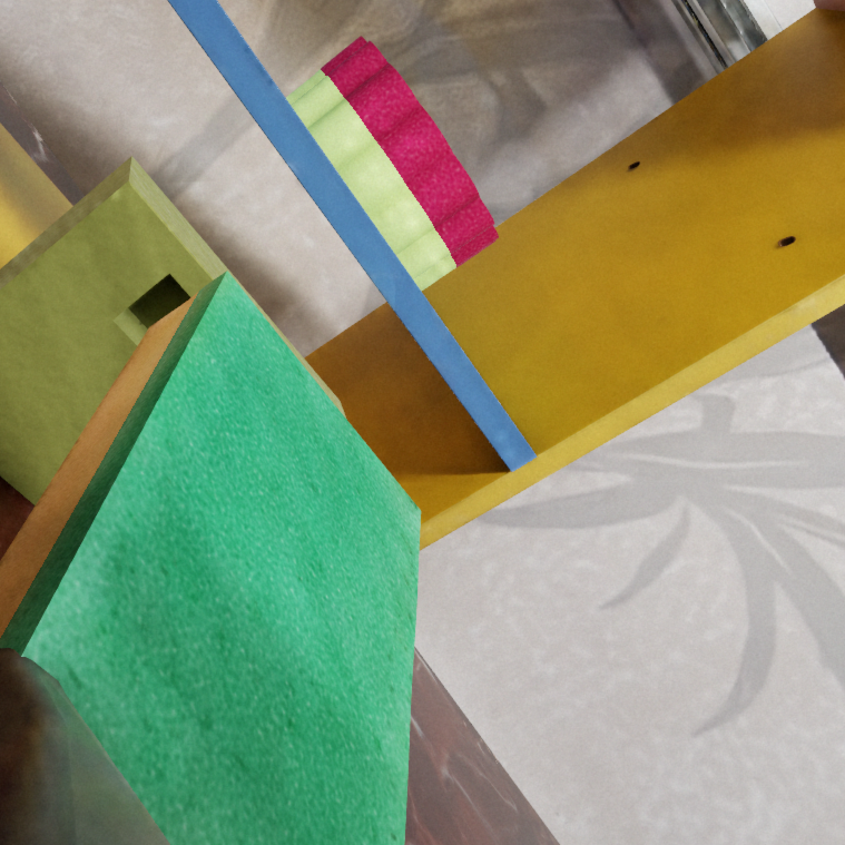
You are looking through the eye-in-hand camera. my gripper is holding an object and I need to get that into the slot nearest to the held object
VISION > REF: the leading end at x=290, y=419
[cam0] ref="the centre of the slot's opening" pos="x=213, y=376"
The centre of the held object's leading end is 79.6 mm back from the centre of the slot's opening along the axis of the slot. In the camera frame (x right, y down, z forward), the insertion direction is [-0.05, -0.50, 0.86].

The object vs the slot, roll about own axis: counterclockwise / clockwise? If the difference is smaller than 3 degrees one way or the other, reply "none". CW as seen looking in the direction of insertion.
none
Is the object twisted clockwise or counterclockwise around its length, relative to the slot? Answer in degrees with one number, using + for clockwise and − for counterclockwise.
-1
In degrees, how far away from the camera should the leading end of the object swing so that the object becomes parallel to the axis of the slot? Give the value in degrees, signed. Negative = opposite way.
1
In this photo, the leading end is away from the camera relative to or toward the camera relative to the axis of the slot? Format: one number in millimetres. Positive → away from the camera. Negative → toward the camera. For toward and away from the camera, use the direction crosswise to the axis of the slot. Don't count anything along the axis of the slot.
-28.9
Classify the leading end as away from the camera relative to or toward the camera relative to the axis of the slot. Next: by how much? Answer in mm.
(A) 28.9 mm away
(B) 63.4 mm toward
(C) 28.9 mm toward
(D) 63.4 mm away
C
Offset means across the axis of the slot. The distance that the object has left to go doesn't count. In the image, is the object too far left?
No
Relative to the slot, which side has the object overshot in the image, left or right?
Right
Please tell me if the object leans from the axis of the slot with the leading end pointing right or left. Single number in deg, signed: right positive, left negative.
17
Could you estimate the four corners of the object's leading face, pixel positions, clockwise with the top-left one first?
x=150, y=323, x=227, y=269, x=422, y=510, x=342, y=544
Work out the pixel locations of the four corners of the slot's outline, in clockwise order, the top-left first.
x=111, y=319, x=169, y=273, x=307, y=428, x=252, y=465
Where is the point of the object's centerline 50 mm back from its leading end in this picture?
x=241, y=588
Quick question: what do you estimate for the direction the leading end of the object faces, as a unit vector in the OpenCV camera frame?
[0.23, -0.55, 0.80]
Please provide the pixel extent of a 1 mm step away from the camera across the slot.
2.8
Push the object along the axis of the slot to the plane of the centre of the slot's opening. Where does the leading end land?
x=254, y=280
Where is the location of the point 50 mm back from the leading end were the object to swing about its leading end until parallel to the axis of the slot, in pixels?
x=331, y=578
